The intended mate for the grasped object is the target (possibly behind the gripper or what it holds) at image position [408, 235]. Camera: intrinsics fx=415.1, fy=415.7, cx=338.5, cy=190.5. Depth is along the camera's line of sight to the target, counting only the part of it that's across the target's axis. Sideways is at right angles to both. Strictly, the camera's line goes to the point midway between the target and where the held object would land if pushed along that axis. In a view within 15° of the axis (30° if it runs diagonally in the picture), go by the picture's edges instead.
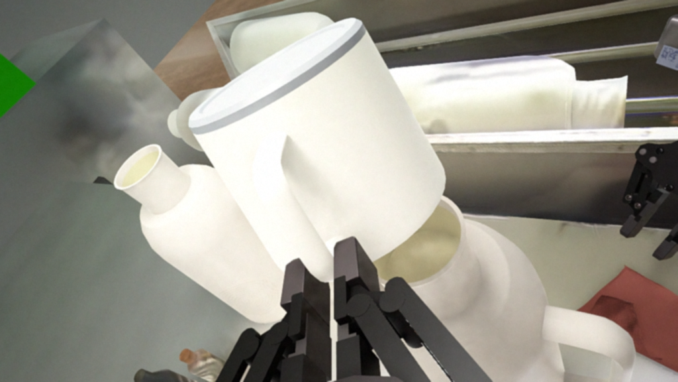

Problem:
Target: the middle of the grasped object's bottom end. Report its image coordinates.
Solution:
[354, 207]

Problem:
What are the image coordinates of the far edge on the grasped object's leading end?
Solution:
[335, 175]

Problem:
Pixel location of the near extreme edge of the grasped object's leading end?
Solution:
[383, 256]

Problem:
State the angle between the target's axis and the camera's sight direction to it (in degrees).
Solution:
36

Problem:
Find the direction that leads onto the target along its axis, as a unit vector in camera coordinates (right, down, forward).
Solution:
[0.42, 0.59, 0.68]

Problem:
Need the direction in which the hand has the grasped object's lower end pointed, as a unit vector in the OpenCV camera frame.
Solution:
[0.47, 0.77, 0.43]

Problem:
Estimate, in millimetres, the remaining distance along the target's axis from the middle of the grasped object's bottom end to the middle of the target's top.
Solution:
43.9 mm

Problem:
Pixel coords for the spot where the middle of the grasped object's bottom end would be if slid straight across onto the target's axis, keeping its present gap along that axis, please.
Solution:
[380, 188]

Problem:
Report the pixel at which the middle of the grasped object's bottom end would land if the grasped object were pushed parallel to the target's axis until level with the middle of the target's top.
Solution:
[386, 252]

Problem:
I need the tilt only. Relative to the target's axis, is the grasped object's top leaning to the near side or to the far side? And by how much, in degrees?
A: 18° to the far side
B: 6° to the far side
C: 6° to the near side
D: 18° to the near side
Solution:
A

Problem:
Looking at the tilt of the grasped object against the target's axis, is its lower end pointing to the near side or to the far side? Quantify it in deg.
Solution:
18° to the near side

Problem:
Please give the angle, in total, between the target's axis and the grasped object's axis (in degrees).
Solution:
18

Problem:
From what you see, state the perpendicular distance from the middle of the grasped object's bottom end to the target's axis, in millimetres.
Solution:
15.6
